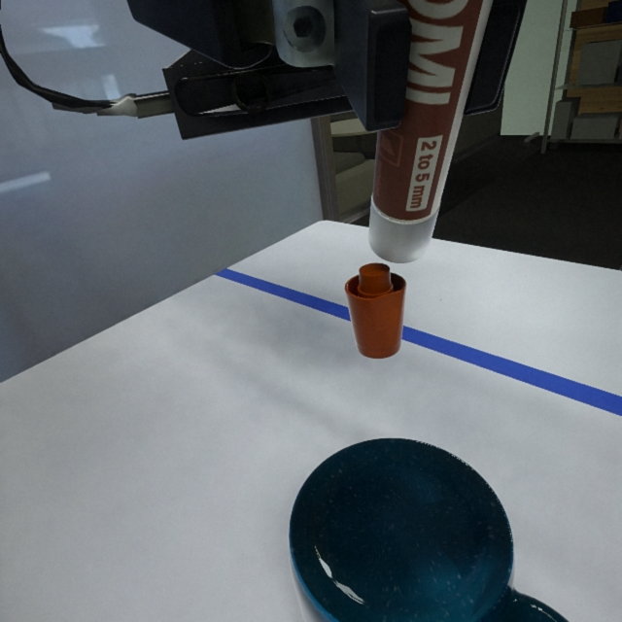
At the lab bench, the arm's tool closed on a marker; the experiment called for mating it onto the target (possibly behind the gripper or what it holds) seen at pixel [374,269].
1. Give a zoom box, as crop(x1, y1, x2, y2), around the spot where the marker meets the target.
crop(310, 160, 490, 340)
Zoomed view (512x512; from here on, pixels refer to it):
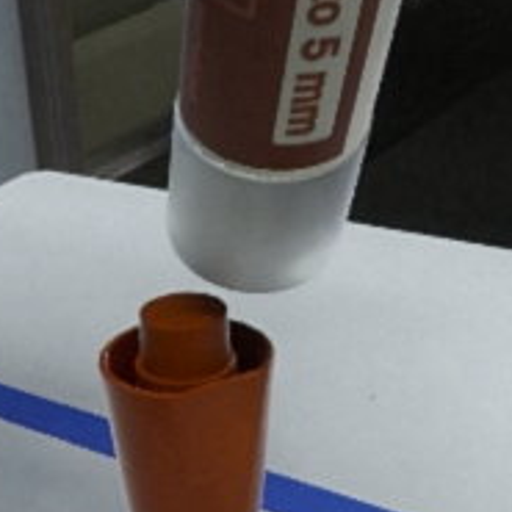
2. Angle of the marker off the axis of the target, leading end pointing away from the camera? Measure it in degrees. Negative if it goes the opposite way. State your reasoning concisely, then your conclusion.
If it were straight, the marker would be seen about 68° from end-on
It's seen about 41° from end-on
Its upper end leans 68 - 41 = 27° closer to the camera, so its leading end points farther from the camera
So: 27
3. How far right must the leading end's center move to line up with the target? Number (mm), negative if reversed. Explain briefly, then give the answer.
Leading end at (252, 226), target at (183, 310)
Gap along the axis ≈ 7.4 mm
Pushed straight on, it lands at (254, 291)
Its miss has a component of 71.7 px right
Scale that way ≈ 9.63 px/mm
Offset = 71.7 / 9.63 = 7.4 mm
So: -7.4
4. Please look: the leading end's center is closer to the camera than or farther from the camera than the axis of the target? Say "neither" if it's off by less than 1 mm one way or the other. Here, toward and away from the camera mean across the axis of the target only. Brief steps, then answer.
Leading end at (252, 226), target at (183, 310)
Gap along the axis ≈ 7.4 mm
Pushed straight on, it lands at (254, 291)
Its miss has a component of 14.9 px farther from the camera
Scale that way ≈ 4.12 px/mm
Offset = 14.9 / 4.12 = 3.6 mm
So: Farther
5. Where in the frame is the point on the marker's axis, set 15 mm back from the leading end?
(271, 119)
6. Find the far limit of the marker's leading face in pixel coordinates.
(253, 162)
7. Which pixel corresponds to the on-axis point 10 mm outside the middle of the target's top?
(178, 220)
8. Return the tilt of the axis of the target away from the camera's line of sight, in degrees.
64
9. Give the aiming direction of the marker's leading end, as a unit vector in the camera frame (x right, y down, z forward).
[0.06, 0.52, 0.85]
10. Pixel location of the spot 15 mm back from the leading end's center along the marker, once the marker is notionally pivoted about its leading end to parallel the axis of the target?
(249, 81)
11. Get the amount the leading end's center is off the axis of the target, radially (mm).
8.3
